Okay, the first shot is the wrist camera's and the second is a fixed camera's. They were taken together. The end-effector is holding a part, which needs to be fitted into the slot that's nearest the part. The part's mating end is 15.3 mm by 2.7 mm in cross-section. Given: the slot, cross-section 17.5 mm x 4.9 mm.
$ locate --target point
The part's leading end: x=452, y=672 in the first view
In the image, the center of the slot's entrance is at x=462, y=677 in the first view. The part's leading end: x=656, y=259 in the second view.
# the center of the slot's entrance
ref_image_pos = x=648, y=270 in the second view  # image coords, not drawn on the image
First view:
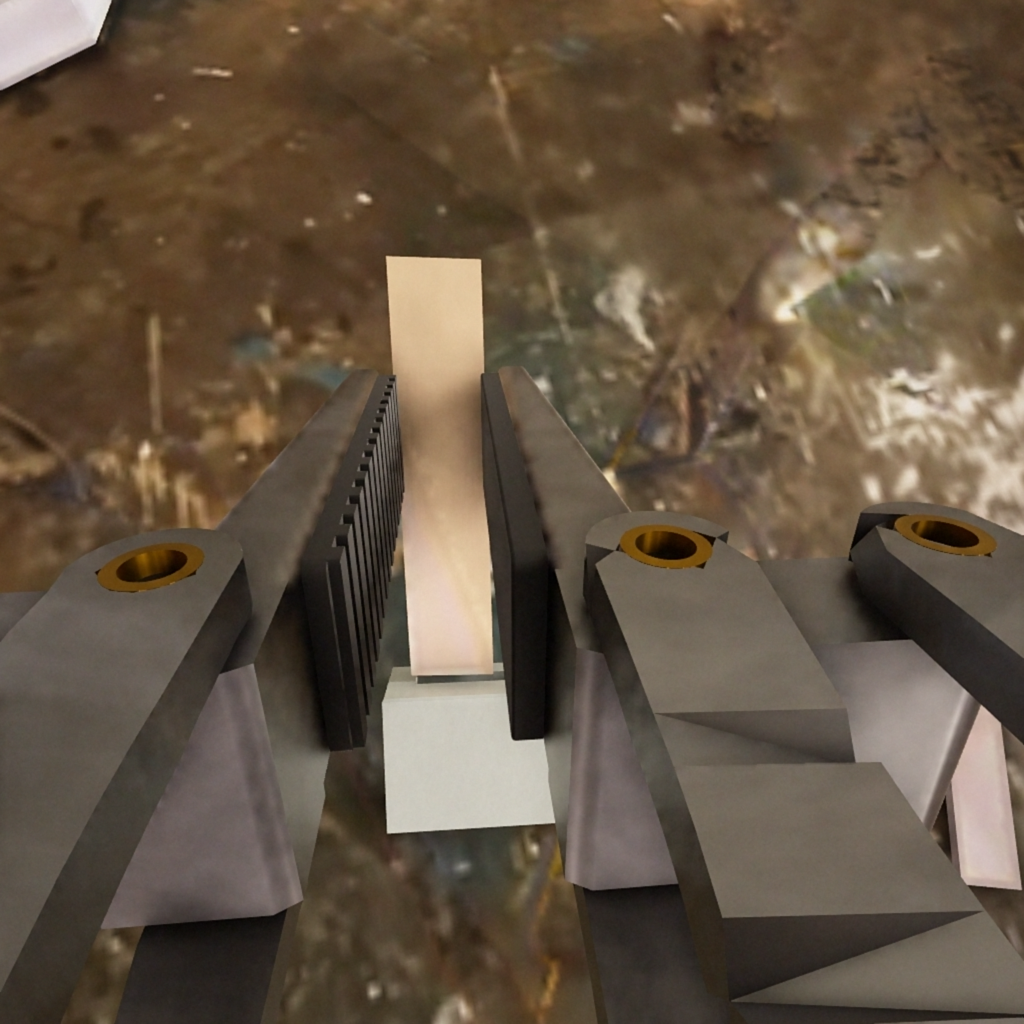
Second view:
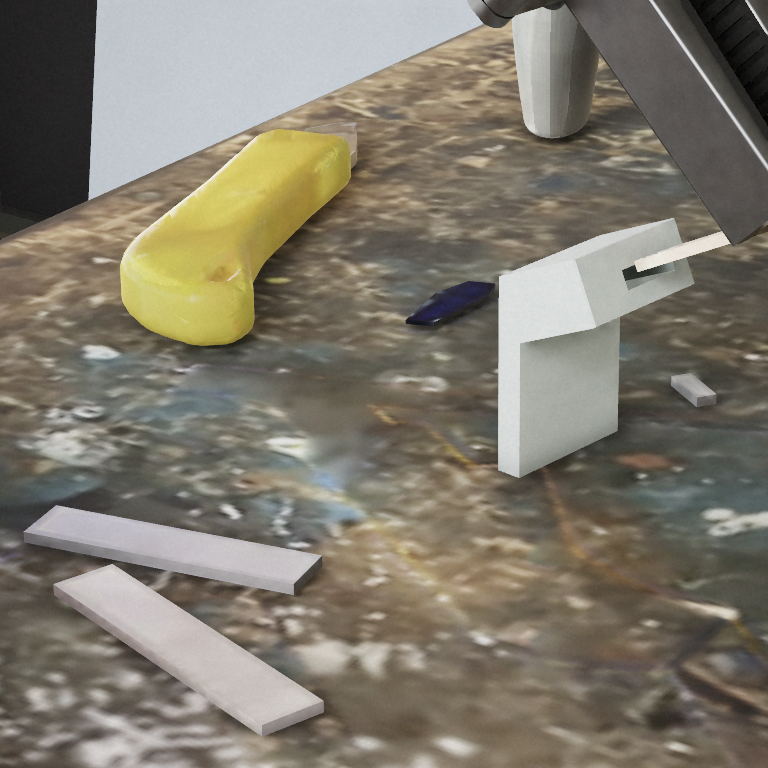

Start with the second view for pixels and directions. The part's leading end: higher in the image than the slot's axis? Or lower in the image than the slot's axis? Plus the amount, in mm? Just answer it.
2.2 mm higher
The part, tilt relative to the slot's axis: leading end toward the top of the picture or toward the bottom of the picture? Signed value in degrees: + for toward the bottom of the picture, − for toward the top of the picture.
4
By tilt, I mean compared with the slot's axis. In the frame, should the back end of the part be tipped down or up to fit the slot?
down
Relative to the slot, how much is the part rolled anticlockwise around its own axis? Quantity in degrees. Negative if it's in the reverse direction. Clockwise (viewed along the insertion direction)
-2
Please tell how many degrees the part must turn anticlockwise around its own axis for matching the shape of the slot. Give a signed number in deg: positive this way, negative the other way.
2
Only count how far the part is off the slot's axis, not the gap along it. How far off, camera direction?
1.5 mm too far from the camera.
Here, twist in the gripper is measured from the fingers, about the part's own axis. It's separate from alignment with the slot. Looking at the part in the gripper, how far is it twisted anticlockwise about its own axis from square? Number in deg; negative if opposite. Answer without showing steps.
-2
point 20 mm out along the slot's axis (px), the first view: x=459, y=574
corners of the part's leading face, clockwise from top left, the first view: x=413, y=671, x=492, y=668, x=493, y=674, x=411, y=677
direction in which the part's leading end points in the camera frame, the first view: [0.02, 0.98, 0.17]
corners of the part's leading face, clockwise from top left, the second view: x=634, y=261, x=674, y=246, x=678, y=256, x=637, y=272
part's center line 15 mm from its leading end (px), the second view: x=702, y=244
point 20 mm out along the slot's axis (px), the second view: x=711, y=256
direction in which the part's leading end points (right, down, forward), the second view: [-0.64, 0.19, 0.74]
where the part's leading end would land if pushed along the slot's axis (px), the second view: x=651, y=260
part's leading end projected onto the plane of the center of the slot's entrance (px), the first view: x=453, y=681
